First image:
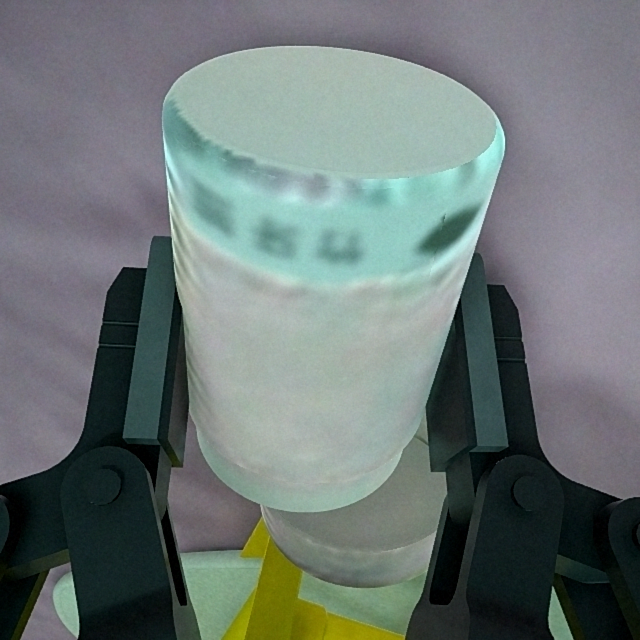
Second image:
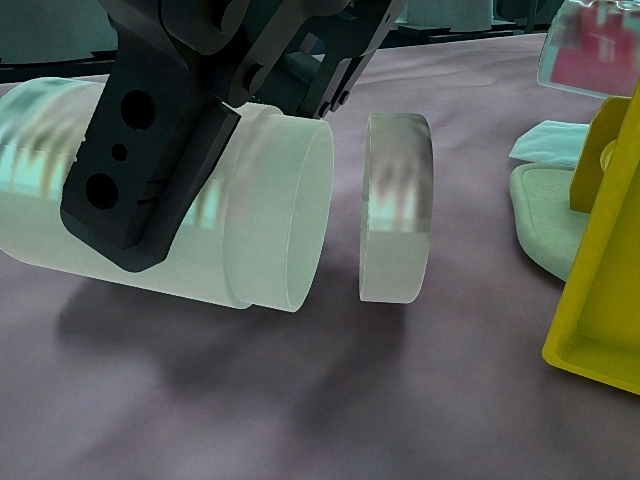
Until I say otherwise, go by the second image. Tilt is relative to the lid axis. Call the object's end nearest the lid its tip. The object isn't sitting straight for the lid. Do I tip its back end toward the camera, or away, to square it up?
Toward
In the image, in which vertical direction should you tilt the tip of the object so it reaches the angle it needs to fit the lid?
Up
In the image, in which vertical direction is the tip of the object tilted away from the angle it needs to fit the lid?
Down
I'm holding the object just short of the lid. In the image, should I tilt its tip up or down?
Up
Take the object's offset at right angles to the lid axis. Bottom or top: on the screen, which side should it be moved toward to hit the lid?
top
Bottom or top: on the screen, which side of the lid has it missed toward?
bottom
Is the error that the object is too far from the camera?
No
